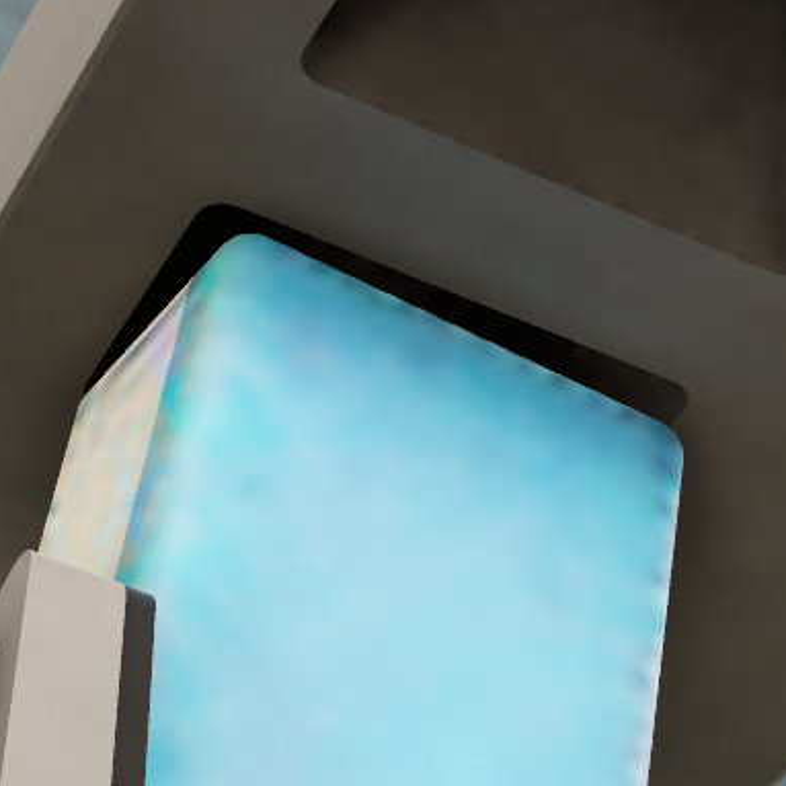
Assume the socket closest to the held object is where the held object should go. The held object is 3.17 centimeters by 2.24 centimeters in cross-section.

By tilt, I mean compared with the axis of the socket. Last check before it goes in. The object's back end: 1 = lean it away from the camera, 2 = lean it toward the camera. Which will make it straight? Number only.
2

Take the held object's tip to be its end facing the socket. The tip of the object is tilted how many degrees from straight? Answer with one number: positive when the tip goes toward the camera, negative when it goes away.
+2°

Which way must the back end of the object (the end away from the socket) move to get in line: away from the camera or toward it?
Toward it

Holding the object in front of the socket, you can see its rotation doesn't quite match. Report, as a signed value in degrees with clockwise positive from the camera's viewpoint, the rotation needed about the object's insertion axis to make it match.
-5 degrees

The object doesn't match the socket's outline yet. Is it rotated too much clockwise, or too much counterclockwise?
It's rotated too much clockwise.

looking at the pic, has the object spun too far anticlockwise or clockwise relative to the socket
clockwise
